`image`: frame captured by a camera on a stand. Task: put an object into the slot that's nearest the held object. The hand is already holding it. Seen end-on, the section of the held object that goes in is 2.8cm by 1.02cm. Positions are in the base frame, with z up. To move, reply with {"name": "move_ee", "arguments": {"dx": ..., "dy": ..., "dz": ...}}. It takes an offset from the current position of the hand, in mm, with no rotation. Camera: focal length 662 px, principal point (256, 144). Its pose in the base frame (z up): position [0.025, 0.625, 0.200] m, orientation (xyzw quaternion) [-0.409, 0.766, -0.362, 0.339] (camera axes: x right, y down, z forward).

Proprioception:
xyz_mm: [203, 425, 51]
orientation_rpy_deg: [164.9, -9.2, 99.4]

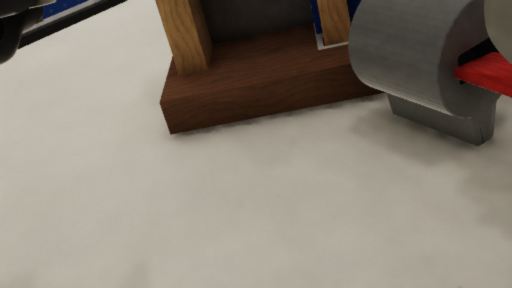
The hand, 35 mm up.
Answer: {"name": "move_ee", "arguments": {"dx": 0, "dy": 0, "dz": 35}}
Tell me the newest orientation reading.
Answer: [164.9, -9.2, 99.4]
